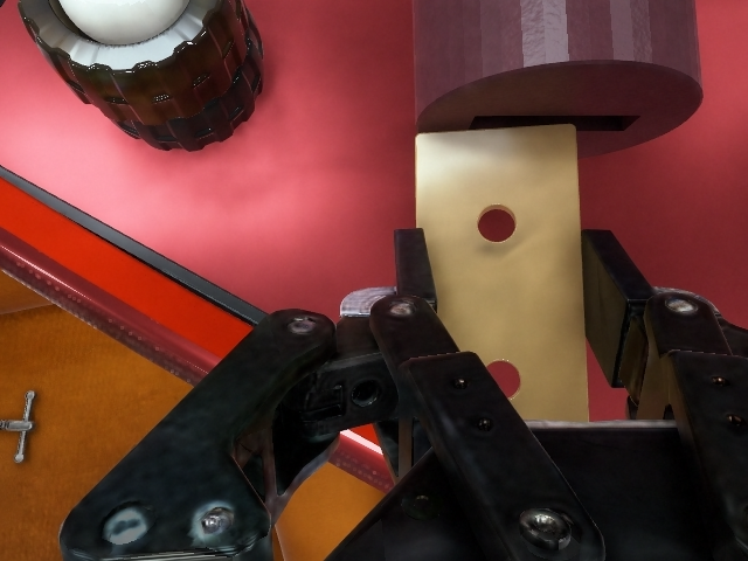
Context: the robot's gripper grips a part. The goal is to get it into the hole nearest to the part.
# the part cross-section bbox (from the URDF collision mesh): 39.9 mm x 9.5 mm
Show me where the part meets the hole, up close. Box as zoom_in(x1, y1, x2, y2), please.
zoom_in(250, 30, 710, 490)
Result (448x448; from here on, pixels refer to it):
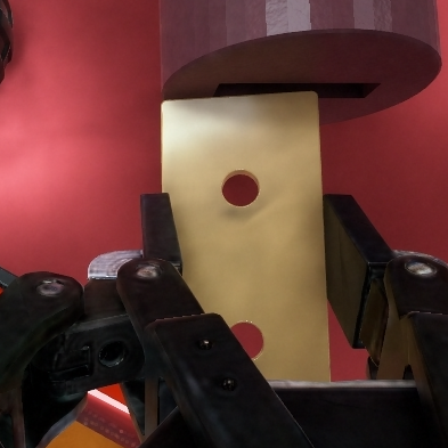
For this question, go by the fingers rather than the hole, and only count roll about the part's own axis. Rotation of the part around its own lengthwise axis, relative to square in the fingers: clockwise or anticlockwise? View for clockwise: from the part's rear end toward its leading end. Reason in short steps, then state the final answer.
Across its leading end, its midline runs from [162, 105] to [315, 96]
Square in the fingers, that would run from [162, 101] to [312, 101]
So it's rolled about 10° anticlockwise
Answer: Anticlockwise
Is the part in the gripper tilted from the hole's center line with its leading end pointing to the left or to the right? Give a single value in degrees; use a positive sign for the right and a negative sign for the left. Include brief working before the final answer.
Leading end at [237, 101]
50 mm back along its center line: [243, 290]
If it were straight, that would be at [245, 290]
The difference has a component of 2.6 px to the left
At about 3.99 px/mm, that's 2.6 / 3.99 = 0.7 mm
Its rear end leans asin(0.7 / 50) = 1° that way, so its leading end points to the right
Answer: +1
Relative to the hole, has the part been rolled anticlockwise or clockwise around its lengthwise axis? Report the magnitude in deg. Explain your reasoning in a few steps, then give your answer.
Across its leading end, its midline runs from [162, 105] to [315, 96]
Matched to the hole, that would run from [162, 100] to [312, 102]
So it's rolled about 12° anticlockwise
Answer: 12 degrees anticlockwise
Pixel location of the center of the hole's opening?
[294, 91]
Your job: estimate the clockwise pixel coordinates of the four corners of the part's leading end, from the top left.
[160, 99], [317, 89], [313, 102], [164, 111]
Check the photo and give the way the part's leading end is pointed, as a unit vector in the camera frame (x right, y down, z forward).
[0.00, -0.99, 0.13]
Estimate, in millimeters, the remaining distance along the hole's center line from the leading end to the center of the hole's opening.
1.6 mm
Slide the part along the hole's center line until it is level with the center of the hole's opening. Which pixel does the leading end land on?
[237, 95]
